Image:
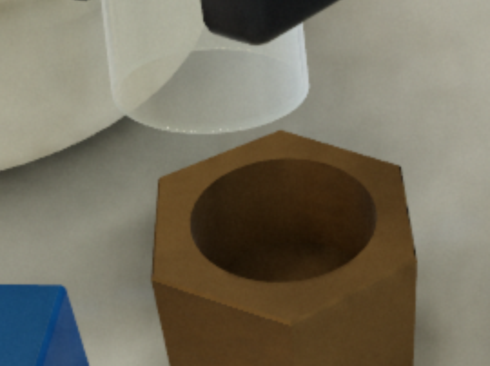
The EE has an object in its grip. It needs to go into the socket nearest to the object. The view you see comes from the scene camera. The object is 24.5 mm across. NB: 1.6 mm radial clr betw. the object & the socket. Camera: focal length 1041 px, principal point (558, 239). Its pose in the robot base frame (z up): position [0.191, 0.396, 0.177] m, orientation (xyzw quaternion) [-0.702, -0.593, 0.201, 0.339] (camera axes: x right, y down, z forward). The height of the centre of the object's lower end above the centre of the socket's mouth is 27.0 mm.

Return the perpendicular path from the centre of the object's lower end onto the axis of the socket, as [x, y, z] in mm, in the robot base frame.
[-3.5, 7.7, 0.0]
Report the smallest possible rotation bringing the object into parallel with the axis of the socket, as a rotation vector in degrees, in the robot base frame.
[0, 9, 0]
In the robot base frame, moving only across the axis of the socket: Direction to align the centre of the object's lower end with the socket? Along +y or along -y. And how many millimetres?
7.7 mm +y
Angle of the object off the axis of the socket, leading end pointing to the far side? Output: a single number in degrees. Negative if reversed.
-9
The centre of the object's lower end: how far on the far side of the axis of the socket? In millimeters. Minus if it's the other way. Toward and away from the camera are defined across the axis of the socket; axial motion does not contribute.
-3.1
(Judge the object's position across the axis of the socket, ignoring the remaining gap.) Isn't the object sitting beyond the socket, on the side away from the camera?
No
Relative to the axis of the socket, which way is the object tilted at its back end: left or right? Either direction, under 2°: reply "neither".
neither
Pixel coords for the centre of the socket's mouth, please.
(285, 216)
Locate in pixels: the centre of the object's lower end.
(213, 87)
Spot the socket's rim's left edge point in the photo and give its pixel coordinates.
(189, 225)
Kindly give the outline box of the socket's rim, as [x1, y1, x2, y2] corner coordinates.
[189, 158, 376, 281]
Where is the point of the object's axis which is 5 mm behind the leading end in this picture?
(209, 52)
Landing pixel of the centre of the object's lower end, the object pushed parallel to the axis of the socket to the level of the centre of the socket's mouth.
(232, 235)
